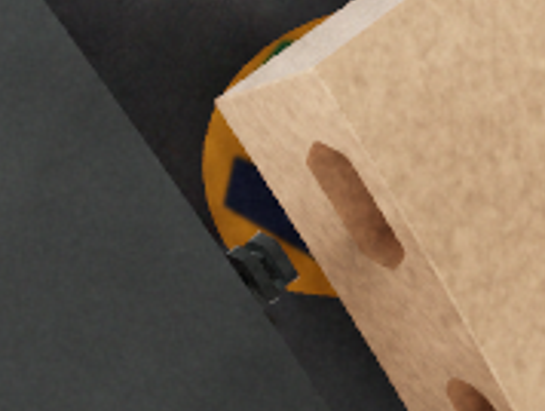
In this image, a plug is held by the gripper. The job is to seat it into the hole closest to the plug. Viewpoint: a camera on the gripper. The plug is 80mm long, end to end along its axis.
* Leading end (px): (275,256)
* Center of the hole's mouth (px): (355,206)
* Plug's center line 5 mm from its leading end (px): (253,275)
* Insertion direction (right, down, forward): [0.79, -0.58, 0.19]
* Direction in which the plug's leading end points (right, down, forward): [0.79, -0.58, 0.20]
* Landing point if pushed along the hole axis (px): (344,201)
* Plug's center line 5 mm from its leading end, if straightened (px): (253,275)

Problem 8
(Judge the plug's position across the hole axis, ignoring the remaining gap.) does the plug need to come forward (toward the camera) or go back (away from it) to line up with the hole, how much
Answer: forward, 2.0 mm

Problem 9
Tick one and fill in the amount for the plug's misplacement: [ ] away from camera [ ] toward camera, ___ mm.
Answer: Away from camera, 2.0 mm

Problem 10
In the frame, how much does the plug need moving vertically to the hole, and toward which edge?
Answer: 1.7 mm, toward the bottom edge

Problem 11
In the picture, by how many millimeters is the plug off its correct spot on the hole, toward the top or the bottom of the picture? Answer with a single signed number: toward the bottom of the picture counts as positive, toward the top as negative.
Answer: -1.7 mm

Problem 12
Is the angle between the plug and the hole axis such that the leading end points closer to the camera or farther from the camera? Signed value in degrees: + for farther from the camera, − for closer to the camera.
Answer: 0
